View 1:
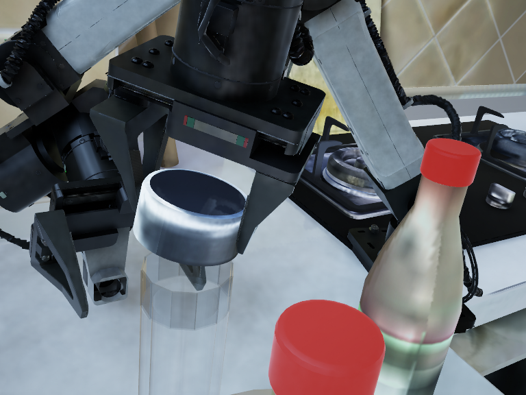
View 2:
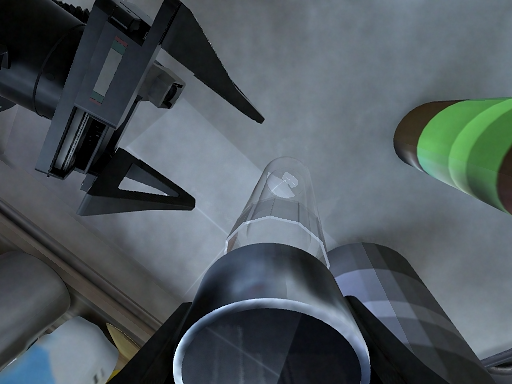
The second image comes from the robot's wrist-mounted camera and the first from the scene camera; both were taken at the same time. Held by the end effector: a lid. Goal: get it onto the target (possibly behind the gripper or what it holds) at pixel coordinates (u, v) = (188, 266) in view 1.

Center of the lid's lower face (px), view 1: (187, 235)
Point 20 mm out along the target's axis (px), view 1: (189, 239)
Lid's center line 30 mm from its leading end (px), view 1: (198, 192)
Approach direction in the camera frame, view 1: [-0.11, 0.89, 0.43]
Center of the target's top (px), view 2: (273, 264)
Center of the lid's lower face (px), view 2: (268, 306)
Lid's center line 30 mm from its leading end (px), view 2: (269, 377)
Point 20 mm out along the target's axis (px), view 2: (269, 291)
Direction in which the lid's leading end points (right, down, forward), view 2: [0.04, -0.27, 0.96]
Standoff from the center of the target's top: 24.9 mm
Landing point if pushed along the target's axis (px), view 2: (273, 270)
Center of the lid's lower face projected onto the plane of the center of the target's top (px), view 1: (185, 269)
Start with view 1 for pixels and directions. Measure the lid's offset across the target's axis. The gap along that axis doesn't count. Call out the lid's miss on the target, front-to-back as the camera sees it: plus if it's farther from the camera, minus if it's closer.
-4.0 mm
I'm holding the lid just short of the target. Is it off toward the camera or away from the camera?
It's off toward the camera.
